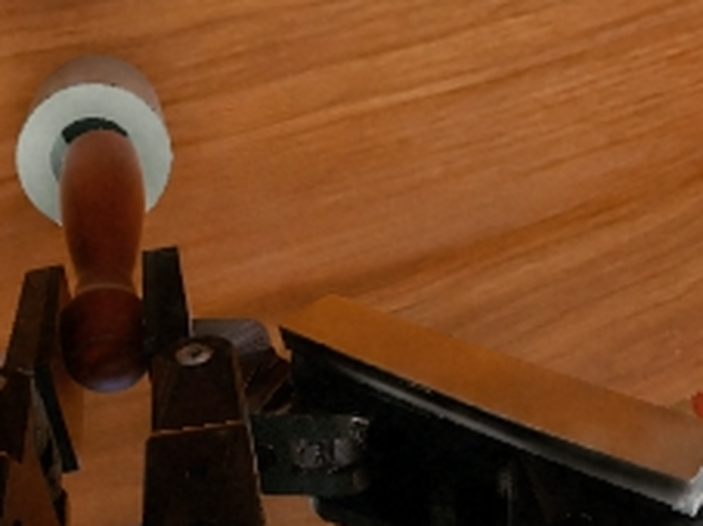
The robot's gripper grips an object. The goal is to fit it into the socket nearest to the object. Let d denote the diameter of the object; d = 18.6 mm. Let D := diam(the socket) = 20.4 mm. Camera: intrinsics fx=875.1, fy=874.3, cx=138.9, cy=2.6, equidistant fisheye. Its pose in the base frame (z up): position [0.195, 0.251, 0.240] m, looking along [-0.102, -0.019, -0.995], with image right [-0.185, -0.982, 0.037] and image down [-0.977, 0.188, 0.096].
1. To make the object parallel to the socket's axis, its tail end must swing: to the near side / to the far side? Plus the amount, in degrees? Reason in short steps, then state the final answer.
If it were straight, the object would be seen about 16° from end-on
It's seen about 28° from end-on
Its tail end leans 28 - 16 = 12° to the far side, so its leading end points to the near side
So: 12° to the near side
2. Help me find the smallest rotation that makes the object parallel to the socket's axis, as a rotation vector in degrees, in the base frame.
[1, 12, 0]
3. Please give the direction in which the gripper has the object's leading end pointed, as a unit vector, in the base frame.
[0.22, -0.02, -0.98]
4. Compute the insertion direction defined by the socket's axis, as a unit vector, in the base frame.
[0.00, 0.00, -1.00]
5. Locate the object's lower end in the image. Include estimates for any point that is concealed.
(101, 162)
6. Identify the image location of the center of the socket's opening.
(93, 159)
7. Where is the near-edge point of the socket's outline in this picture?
(95, 117)
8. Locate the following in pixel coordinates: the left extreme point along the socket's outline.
(50, 157)
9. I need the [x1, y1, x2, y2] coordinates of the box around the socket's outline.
[50, 117, 136, 200]
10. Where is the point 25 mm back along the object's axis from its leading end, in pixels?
(103, 219)
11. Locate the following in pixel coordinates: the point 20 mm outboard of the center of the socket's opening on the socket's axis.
(92, 185)
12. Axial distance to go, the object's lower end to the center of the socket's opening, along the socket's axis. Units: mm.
Hard to tell from this far: probably 0 to 13 mm. A closer look would help.
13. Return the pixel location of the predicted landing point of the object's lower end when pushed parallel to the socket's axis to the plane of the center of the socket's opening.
(101, 159)
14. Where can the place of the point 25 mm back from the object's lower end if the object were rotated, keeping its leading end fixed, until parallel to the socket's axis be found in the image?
(100, 196)
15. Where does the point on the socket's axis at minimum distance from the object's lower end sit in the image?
(93, 162)
